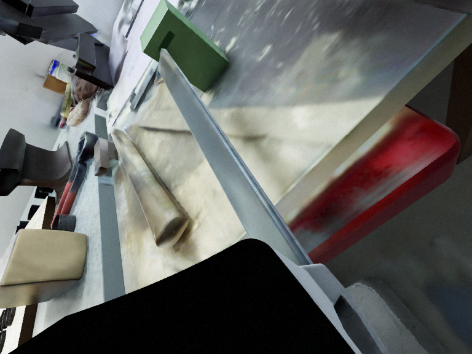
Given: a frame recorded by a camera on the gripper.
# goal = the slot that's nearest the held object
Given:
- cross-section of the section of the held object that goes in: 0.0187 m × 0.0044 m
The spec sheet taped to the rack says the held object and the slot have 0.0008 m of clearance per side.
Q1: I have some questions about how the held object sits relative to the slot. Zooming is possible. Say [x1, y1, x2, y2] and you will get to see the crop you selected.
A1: [100, 20, 210, 130]
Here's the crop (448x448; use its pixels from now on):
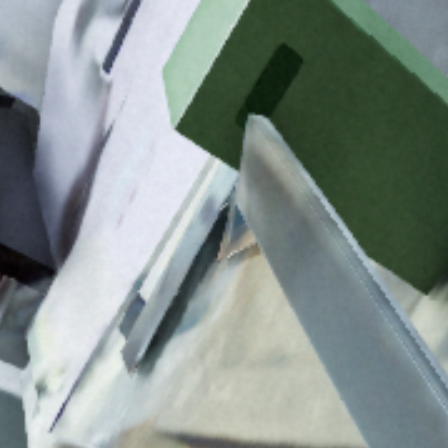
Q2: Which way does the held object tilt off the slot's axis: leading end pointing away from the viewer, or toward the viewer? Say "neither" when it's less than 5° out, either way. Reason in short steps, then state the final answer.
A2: Leading end at [252, 162]
50 mm back along its center line: [325, 284]
If it were straight, that would be at [291, 306]
The difference has a component of 12.0 px toward the viewer
At about 5.34 px/mm, that's 12.0 / 5.34 = 2.2 mm
Its rear end leans asin(2.2 / 50) = 3° that way, so its leading end points away from the viewer
Answer: neither
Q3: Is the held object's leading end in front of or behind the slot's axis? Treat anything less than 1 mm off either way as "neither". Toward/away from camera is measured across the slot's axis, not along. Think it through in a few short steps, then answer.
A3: Leading end at [252, 162], slot at [268, 91]
Gap along the axis ≈ 24.5 mm
Pushed straight in, it lands at [236, 106]
Its miss has a component of 9.1 px away from the viewer
Scale that way ≈ 5.12 px/mm
Offset = 9.1 / 5.12 = 1.8 mm
Answer: behind
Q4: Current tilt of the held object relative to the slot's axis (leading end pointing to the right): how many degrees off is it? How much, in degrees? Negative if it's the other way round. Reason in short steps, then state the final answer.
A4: Leading end at [252, 162]
50 mm back along its center line: [325, 284]
If it were straight, that would be at [291, 306]
The difference has a component of 39.1 px to the right
At about 5.91 px/mm, that's 39.1 / 5.91 = 6.6 mm
Its rear end leans asin(6.6 / 50) = 8° that way, so its leading end points to the left
Answer: -8
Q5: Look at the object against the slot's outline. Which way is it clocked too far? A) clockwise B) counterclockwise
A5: B
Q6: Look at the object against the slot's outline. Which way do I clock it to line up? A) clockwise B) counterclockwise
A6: A
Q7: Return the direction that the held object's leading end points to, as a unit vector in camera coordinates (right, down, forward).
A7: [-0.44, -0.71, 0.54]
